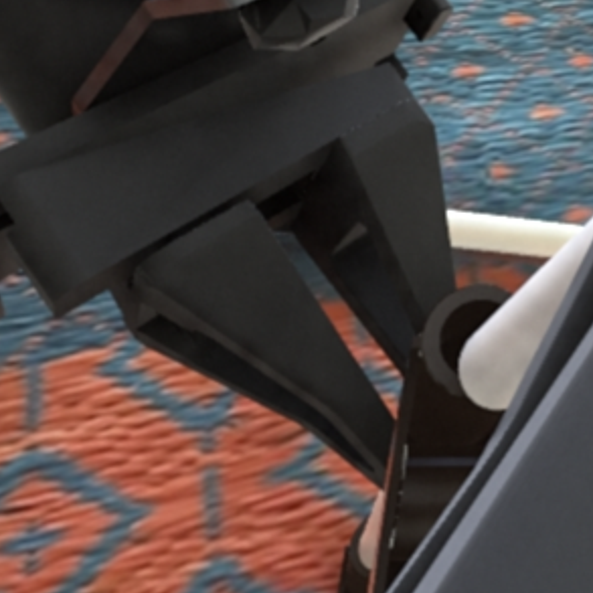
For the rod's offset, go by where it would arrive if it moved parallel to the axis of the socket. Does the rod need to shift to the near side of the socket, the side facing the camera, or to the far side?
far
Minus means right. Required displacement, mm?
5.0 mm
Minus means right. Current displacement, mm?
-5.0 mm
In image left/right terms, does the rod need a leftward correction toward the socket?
Yes
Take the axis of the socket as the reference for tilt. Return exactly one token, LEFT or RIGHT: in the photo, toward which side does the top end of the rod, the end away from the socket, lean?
RIGHT
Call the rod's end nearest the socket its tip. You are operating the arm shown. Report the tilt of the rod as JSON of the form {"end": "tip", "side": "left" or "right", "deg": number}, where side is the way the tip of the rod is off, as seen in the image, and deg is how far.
{"end": "tip", "side": "left", "deg": 7}
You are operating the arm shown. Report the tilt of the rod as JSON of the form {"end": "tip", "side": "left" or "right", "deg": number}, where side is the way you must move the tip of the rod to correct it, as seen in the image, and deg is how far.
{"end": "tip", "side": "right", "deg": 7}
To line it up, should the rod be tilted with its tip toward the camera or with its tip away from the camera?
Tilt it 5° with its tip toward the camera.
